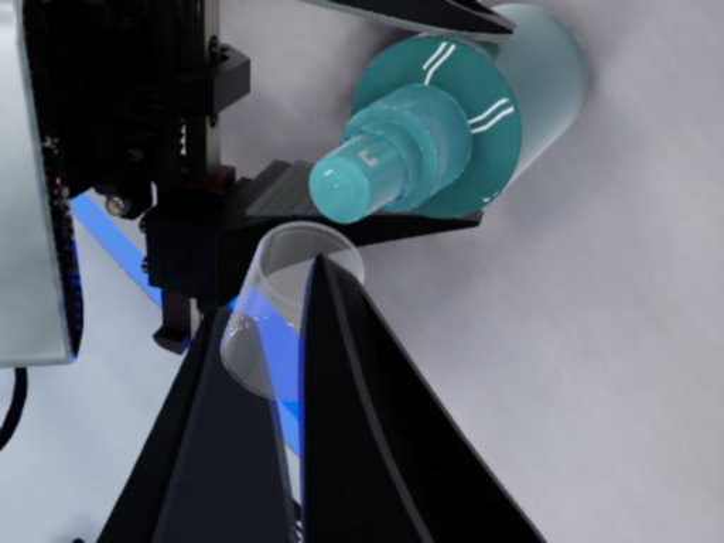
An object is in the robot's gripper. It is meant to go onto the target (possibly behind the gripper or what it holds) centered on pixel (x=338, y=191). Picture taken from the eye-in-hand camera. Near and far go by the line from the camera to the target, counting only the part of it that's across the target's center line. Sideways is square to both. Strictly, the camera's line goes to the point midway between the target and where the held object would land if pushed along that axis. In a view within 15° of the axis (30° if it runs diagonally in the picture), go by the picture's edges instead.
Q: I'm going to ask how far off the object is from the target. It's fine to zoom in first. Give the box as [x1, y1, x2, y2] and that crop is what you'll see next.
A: [90, 60, 460, 430]
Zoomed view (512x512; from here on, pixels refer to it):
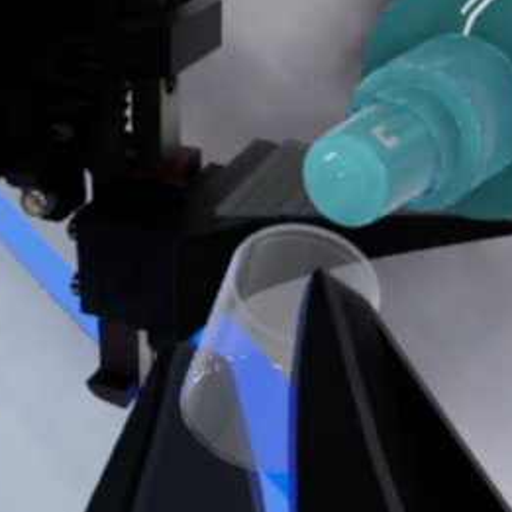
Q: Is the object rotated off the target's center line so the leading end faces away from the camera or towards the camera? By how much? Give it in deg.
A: 7° away
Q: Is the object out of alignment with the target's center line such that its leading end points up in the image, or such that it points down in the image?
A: Up
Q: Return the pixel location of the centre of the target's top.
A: (343, 182)
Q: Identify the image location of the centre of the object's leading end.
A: (304, 286)
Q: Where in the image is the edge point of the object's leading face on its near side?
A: (356, 247)
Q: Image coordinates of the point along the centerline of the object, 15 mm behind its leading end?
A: (279, 361)
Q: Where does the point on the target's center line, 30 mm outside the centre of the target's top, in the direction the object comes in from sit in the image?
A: (224, 260)
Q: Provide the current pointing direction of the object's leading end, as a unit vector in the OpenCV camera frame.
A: [0.16, -0.62, 0.77]
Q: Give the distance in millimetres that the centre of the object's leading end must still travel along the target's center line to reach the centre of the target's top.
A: 18.6 mm
